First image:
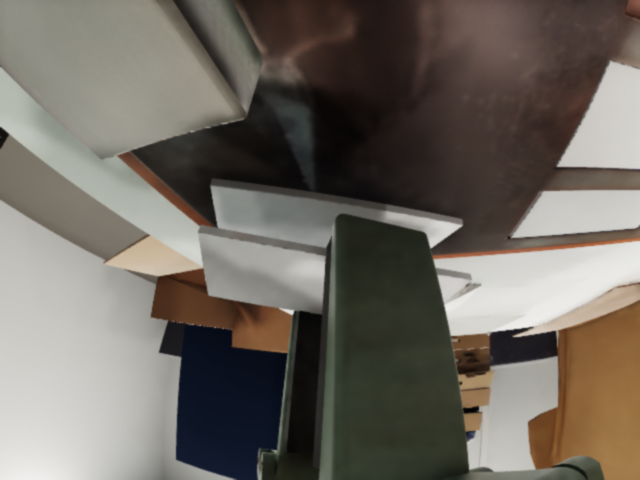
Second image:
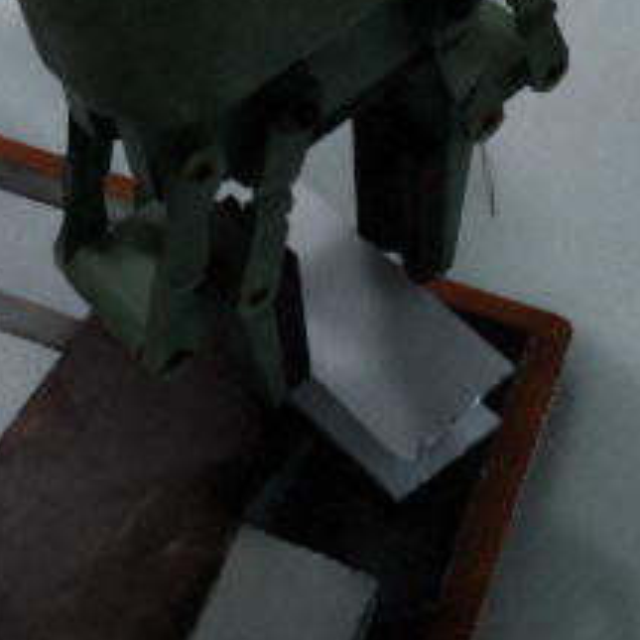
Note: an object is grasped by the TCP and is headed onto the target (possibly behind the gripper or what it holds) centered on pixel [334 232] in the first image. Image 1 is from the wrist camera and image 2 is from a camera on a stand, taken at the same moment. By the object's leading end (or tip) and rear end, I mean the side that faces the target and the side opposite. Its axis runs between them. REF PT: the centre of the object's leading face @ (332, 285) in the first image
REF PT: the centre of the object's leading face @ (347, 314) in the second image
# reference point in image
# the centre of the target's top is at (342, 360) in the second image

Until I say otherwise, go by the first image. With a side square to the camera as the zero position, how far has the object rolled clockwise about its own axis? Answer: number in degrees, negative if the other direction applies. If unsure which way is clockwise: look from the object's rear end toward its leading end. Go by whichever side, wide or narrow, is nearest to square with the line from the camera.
+15
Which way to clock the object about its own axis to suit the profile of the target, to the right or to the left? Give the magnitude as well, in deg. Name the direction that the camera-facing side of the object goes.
left, 1°
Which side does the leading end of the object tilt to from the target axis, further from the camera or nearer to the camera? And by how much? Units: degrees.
further, 13°
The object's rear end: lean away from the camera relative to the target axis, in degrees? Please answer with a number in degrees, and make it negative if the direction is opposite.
-13
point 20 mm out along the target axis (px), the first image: (332, 293)
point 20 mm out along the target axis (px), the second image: (349, 305)
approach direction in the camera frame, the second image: [-0.06, 0.73, 0.68]
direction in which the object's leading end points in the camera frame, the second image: [0.07, 0.59, 0.81]
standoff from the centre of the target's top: 17 mm
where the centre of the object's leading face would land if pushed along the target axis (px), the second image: (341, 362)
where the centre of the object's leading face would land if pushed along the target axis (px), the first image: (333, 231)
